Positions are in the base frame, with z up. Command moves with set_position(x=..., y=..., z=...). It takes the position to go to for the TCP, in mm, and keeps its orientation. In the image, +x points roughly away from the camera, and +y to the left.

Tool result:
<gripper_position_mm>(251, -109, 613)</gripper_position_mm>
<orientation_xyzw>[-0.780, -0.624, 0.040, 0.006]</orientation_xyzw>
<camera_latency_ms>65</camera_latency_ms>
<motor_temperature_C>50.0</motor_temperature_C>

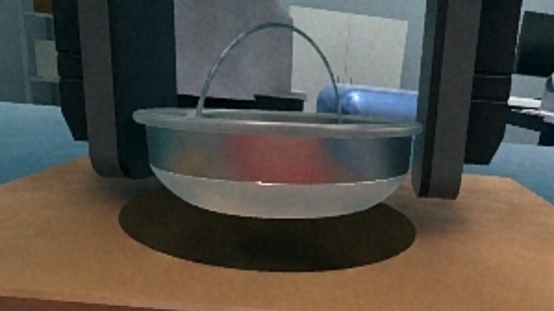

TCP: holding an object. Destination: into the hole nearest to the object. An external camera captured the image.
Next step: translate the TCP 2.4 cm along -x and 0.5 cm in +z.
set_position(x=227, y=-109, z=618)
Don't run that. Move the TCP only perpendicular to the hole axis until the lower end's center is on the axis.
set_position(x=246, y=-108, z=613)
